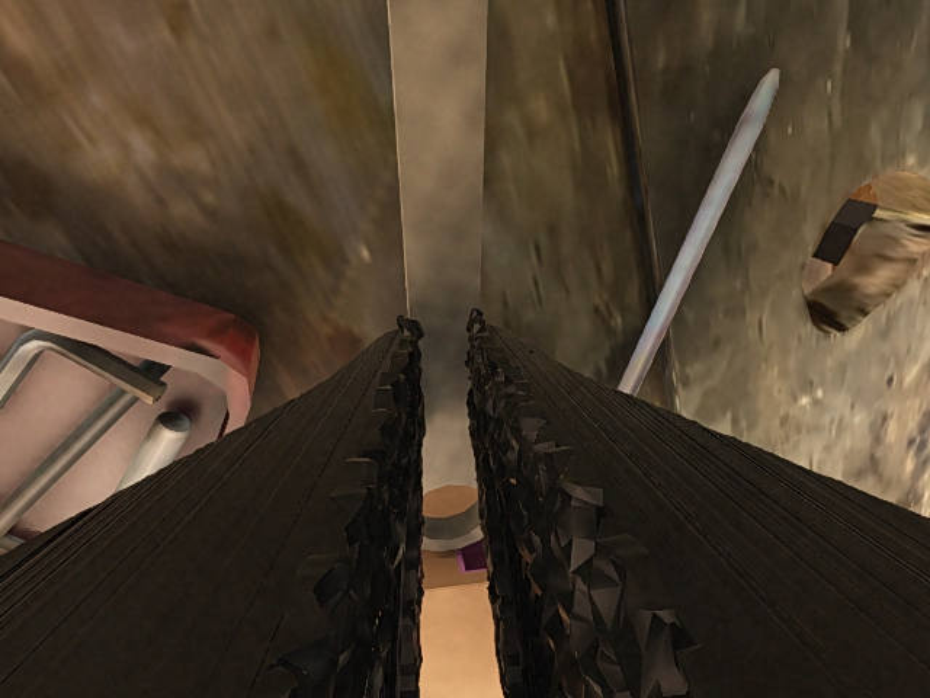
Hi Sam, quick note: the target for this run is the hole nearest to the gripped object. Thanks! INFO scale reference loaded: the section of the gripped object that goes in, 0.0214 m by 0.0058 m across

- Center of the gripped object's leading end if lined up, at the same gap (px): (517, 540)
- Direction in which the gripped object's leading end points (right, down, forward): [-0.01, 0.85, 0.52]
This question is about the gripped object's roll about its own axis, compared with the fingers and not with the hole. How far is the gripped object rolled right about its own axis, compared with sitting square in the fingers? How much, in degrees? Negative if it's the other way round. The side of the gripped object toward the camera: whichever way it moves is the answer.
6
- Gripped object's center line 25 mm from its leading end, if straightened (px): (454, 440)
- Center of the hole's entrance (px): (516, 549)
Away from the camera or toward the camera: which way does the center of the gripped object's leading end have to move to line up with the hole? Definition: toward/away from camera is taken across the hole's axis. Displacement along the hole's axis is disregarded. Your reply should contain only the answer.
Away
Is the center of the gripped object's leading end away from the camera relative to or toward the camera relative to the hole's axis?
Toward
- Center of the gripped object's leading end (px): (447, 538)
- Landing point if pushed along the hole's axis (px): (447, 547)
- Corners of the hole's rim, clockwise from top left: (458, 540), (562, 529), (575, 558), (465, 571)
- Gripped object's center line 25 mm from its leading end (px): (446, 447)
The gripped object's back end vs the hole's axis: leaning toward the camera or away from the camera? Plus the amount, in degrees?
5° toward
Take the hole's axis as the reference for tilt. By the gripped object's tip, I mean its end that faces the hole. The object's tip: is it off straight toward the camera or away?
Away, by 5°.
